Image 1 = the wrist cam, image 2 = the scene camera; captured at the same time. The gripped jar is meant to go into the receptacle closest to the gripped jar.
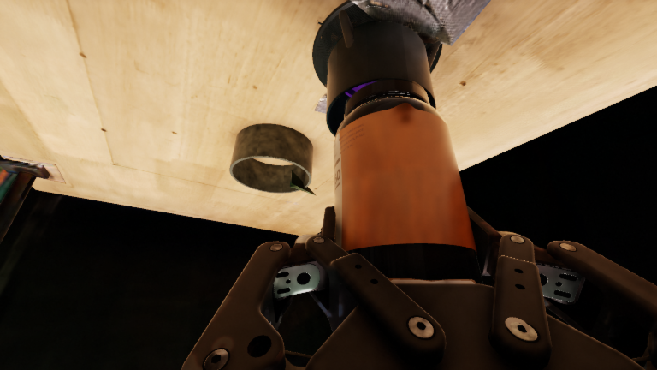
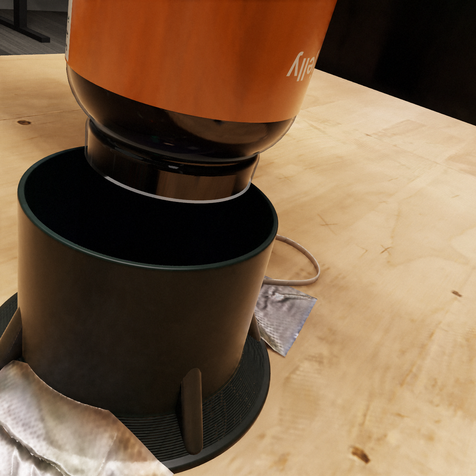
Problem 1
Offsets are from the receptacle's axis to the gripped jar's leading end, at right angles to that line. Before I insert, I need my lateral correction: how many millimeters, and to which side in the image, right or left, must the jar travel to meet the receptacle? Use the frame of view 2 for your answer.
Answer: 3.2 mm, left

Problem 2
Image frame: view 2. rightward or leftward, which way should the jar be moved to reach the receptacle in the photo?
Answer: leftward

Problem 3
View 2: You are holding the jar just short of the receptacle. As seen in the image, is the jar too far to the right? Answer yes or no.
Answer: Yes

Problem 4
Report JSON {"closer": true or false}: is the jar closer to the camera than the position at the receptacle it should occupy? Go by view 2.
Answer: {"closer": false}

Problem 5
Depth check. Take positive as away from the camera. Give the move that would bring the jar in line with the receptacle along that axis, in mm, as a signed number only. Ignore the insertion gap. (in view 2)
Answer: -16.4
